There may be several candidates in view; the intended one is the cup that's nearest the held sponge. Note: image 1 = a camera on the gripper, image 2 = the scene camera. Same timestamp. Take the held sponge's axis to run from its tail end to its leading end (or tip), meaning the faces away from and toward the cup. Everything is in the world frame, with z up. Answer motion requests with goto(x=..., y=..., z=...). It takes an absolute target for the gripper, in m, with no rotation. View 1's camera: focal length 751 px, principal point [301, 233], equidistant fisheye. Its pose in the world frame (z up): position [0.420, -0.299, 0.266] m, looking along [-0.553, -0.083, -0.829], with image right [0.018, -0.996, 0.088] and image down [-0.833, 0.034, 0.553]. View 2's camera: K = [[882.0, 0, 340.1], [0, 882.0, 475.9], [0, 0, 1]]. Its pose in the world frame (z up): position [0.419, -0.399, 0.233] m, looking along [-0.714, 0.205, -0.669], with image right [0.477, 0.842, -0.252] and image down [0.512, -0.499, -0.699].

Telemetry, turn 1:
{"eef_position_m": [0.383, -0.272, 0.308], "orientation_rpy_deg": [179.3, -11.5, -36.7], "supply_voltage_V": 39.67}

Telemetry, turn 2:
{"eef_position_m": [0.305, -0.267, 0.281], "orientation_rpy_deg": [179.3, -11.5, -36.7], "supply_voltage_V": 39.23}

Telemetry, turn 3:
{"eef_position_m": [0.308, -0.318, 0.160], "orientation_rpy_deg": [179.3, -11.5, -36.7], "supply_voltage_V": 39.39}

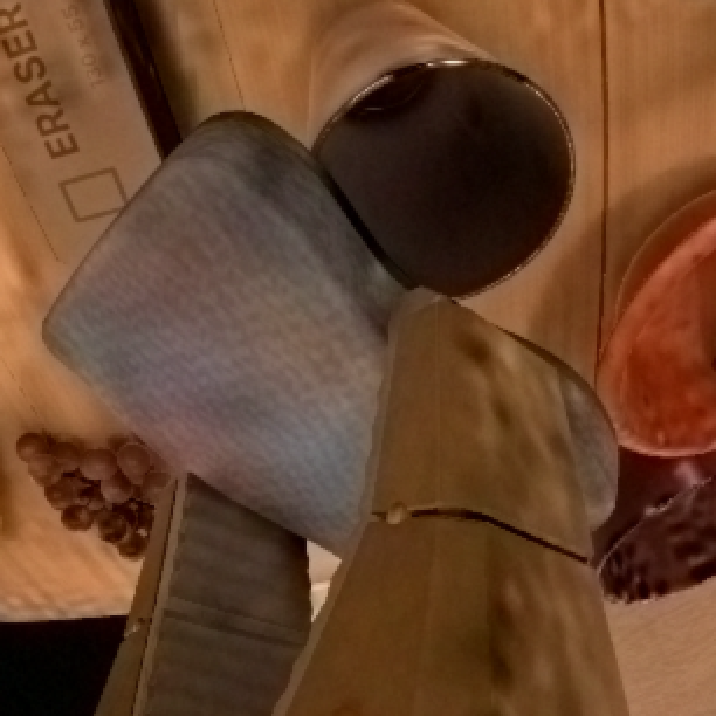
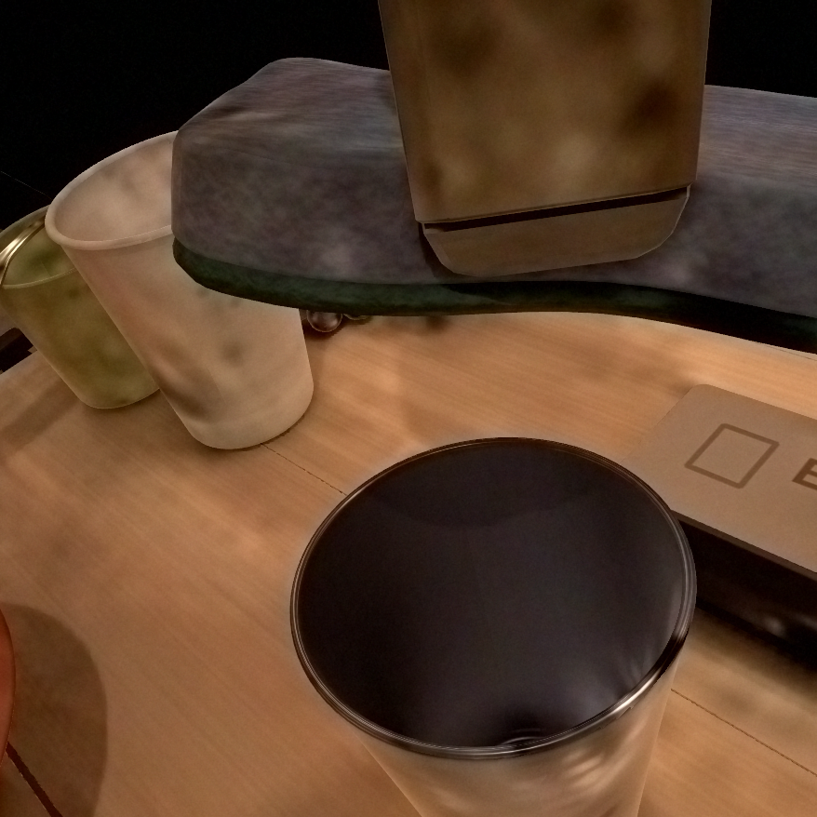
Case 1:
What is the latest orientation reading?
[179.3, -11.5, -36.7]

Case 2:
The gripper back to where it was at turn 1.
goto(x=0.383, y=-0.272, z=0.308)
